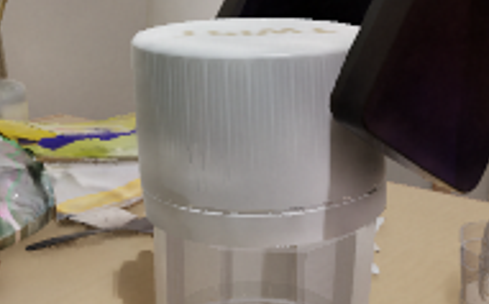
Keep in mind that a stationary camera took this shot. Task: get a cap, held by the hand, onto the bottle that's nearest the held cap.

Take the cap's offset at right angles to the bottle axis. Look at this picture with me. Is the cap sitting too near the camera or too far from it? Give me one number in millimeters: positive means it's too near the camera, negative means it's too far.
+1.6 mm

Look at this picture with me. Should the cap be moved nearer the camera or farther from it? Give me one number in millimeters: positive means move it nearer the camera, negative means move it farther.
-1.6 mm

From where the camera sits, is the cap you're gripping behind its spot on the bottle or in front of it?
In front

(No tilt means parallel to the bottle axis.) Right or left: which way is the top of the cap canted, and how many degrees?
Left, 4.9 degrees
